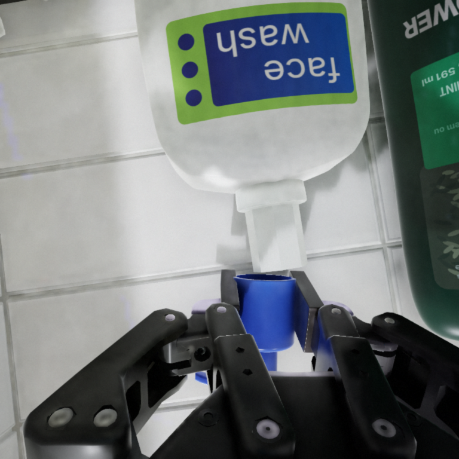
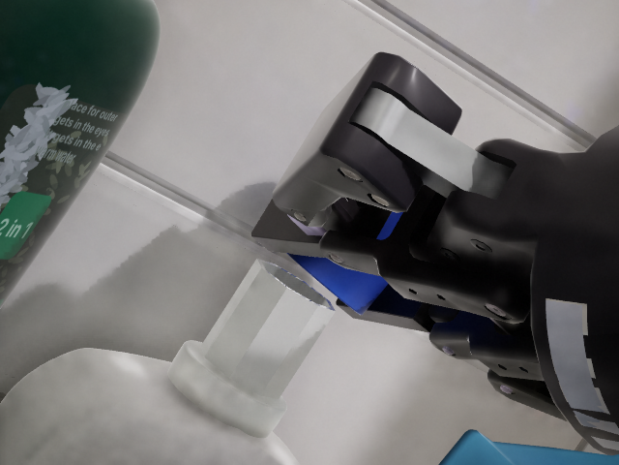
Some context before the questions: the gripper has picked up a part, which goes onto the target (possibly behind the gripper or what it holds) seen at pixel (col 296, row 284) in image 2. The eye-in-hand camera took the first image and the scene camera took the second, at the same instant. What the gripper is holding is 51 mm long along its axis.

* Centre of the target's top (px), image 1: (280, 268)
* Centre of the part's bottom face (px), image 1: (264, 277)
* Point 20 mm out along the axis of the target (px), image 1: (287, 311)
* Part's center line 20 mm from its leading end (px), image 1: (263, 319)
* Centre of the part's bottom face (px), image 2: (318, 279)
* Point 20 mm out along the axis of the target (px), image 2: (337, 221)
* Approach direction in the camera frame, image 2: [-0.54, 0.83, 0.13]
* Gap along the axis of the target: 3 mm
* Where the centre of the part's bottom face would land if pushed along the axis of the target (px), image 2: (312, 289)
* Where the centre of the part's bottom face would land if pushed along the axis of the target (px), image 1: (263, 270)
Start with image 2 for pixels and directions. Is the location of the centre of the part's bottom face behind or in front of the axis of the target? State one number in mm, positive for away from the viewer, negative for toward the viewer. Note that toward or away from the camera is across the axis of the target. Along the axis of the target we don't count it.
8
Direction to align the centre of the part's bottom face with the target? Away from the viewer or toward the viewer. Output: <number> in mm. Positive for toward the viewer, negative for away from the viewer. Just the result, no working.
8
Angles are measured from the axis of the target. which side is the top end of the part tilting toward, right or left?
right
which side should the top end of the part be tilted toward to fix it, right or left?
left
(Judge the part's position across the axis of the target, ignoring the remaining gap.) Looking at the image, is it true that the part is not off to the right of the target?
No
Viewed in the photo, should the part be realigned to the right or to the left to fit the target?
Left
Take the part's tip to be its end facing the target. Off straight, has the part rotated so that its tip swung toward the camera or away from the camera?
Toward the camera
